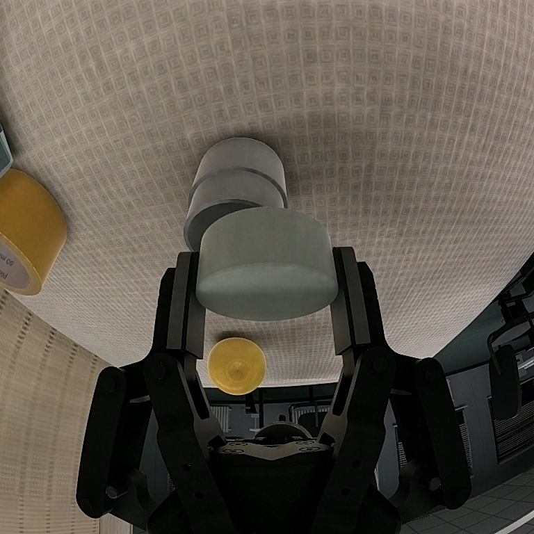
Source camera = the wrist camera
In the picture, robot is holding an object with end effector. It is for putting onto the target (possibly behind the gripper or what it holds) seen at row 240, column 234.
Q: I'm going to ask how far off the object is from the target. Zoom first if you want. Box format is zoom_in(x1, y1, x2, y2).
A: zoom_in(170, 60, 430, 320)
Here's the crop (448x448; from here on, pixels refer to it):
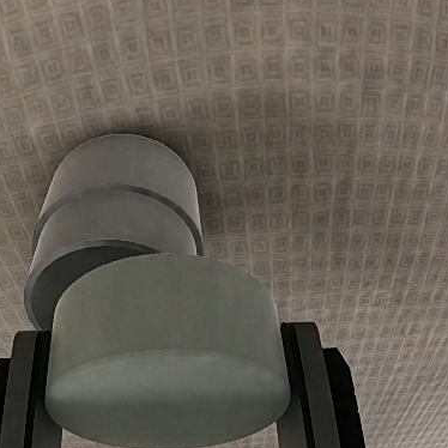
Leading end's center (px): [165, 326]

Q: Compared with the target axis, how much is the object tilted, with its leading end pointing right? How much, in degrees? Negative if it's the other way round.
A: -1.3
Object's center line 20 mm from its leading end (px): [167, 406]
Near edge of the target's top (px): [110, 238]
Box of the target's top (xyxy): [23, 240, 199, 363]
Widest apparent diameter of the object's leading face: 221 px
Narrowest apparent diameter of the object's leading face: 123 px

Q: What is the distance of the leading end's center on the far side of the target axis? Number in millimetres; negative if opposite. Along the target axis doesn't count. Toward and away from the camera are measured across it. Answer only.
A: -4
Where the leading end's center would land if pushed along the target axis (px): [165, 300]

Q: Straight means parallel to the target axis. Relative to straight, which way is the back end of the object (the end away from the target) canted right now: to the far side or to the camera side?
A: Far side
